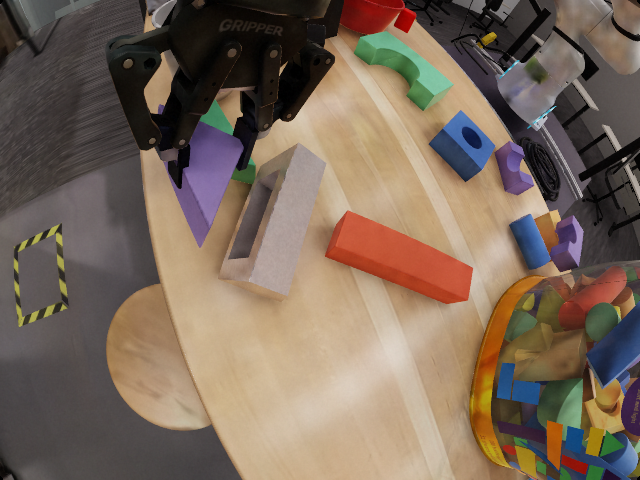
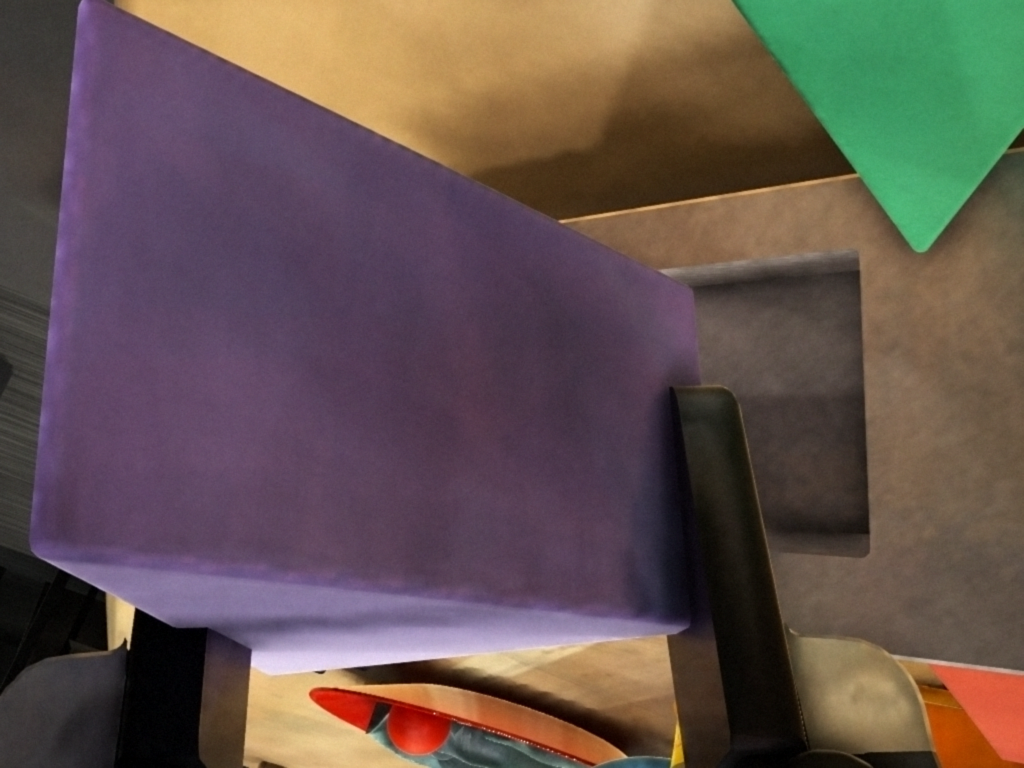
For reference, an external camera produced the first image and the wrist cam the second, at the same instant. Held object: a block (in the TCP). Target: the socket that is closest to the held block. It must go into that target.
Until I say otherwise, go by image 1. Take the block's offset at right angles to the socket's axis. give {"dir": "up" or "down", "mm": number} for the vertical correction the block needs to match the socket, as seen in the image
{"dir": "down", "mm": 2}
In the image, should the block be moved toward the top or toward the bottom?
Bottom
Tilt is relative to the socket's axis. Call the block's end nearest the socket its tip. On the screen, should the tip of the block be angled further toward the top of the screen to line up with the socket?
No
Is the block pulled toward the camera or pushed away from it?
pulled
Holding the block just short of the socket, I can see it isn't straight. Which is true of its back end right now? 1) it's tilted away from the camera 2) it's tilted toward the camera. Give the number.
1
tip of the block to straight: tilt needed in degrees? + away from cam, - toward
+10.7°
